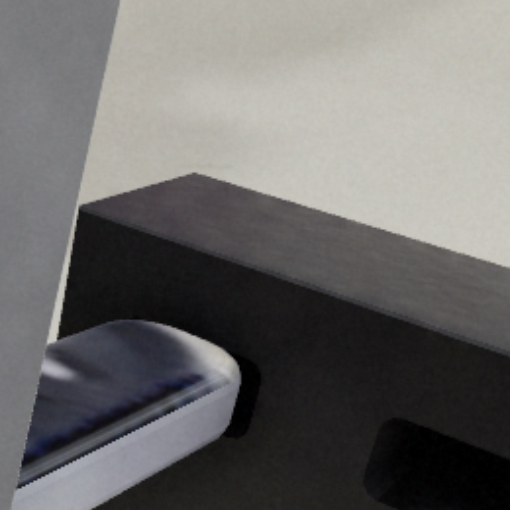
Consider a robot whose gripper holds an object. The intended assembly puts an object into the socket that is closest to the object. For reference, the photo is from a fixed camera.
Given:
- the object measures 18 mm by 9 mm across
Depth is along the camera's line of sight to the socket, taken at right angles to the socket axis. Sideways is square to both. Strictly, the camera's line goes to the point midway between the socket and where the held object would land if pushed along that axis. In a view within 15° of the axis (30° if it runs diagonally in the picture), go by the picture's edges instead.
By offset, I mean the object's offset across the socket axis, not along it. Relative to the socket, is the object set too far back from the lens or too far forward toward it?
Too far forward toward the lens, 3 mm.
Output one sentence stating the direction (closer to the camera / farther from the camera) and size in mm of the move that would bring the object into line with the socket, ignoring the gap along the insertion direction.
Move it 3 mm farther from the camera.
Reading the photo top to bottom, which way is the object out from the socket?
Toward the top
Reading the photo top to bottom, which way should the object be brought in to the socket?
Toward the bottom
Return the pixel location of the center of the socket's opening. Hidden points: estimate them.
(183, 376)
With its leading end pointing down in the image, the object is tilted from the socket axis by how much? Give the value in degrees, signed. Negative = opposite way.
2
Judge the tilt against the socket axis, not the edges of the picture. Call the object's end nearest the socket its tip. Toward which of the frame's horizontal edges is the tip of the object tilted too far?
Toward the bottom edge
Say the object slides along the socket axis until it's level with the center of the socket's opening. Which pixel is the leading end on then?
(200, 361)
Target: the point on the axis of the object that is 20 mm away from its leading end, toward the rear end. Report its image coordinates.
(94, 410)
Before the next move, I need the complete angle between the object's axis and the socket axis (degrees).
2
